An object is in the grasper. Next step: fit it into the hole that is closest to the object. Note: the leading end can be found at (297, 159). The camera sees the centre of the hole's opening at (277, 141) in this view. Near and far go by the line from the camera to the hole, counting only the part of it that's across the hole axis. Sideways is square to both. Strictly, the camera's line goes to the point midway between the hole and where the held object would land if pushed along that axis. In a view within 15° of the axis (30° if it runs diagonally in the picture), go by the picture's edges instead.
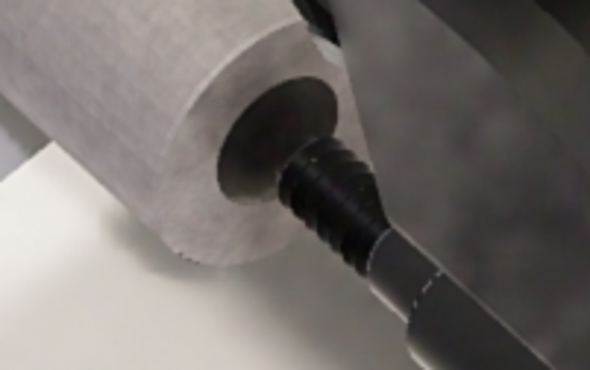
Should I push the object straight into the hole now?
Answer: Yes. It's lined up and straight, so slide it straight in.
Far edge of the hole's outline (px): (311, 171)
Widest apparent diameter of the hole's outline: 152 px
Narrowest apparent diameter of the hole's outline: 90 px
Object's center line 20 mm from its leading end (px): (424, 275)
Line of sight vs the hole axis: 53.4°
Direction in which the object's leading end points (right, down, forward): [-0.57, -0.56, 0.61]
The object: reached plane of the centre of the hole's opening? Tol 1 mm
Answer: No
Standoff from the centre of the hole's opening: 2.7 mm
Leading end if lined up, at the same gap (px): (295, 156)
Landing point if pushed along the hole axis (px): (279, 144)
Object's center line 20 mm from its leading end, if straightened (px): (427, 274)
